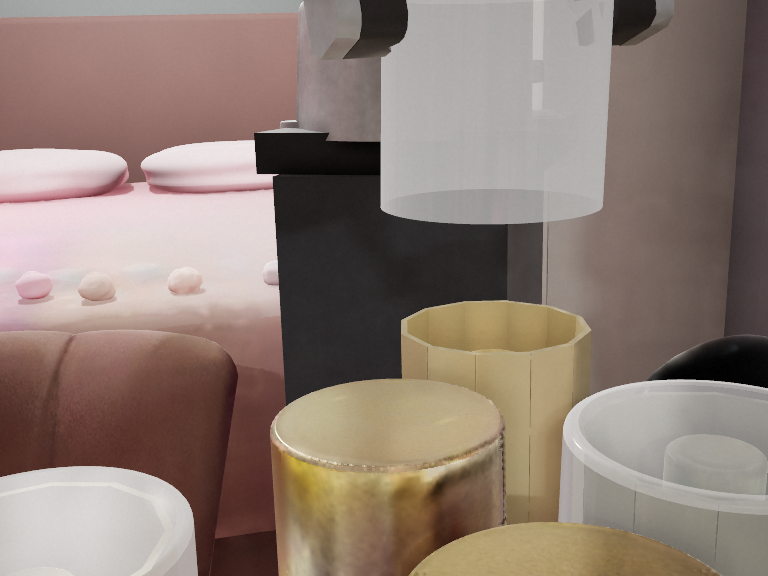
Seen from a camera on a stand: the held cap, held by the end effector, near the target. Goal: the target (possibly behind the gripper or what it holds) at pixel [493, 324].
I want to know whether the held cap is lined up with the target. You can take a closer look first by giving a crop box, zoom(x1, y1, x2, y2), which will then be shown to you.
zoom(220, 0, 690, 470)
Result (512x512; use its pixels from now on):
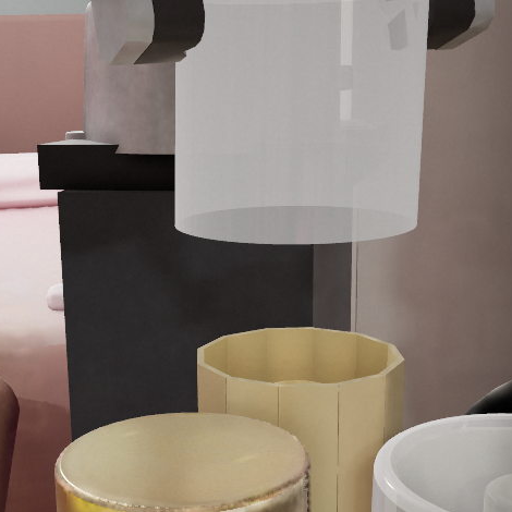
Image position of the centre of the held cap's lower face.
(294, 223)
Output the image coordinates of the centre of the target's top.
(297, 353)
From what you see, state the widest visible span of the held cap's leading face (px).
241 px
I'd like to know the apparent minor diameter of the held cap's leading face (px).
38 px
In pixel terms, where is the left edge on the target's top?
(194, 352)
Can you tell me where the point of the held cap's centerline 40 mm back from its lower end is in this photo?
(297, 19)
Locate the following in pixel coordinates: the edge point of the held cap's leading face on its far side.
(294, 206)
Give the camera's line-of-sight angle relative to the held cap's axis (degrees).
81 degrees
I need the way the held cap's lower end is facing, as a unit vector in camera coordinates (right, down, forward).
[0.02, 0.97, 0.25]
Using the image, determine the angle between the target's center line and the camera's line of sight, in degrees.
73 degrees
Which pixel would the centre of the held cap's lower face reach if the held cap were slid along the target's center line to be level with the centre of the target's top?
(294, 349)
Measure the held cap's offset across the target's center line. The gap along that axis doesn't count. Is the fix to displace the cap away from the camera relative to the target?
No
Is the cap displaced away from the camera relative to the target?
Yes
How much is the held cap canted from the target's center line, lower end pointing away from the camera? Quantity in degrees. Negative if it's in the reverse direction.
0
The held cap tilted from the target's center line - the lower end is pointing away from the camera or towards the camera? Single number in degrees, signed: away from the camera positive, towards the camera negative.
0
